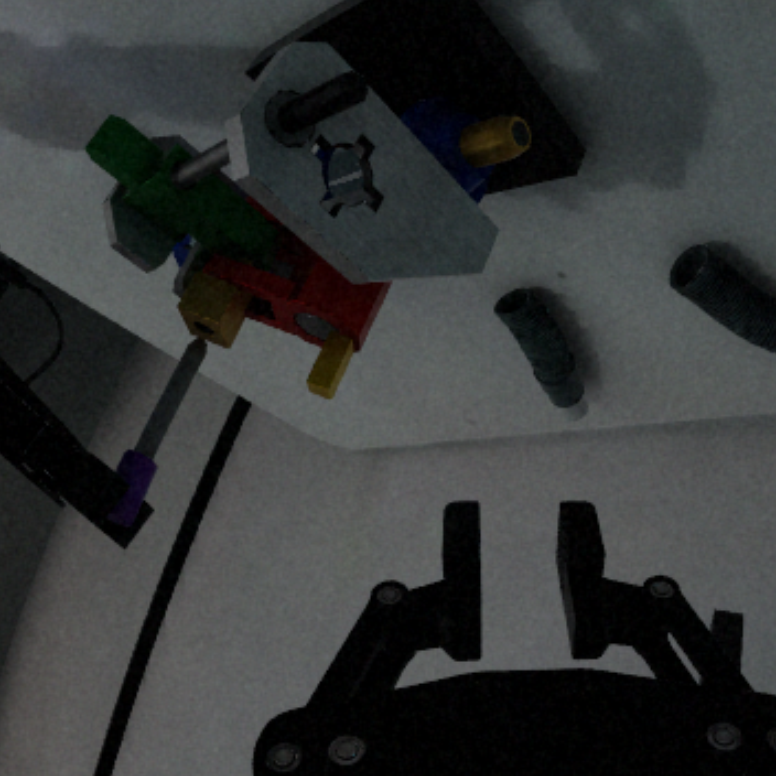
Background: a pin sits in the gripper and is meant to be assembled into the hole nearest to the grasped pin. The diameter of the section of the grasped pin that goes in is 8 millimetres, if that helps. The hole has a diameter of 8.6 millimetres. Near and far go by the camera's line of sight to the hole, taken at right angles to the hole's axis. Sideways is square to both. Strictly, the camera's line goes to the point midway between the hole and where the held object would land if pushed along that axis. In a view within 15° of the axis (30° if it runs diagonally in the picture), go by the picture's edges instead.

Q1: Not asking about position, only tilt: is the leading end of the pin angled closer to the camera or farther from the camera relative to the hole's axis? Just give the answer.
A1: farther

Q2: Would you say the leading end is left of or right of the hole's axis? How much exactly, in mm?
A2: right, 1.6 mm

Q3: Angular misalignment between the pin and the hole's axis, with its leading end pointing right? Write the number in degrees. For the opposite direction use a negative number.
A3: 2
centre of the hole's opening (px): [203, 328]
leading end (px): [201, 341]
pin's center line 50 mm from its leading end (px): [144, 453]
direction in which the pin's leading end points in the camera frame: [0.23, -0.85, 0.48]
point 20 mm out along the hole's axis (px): [179, 375]
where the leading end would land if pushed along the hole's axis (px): [203, 337]
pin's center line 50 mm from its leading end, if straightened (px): [145, 459]
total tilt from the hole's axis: 9°
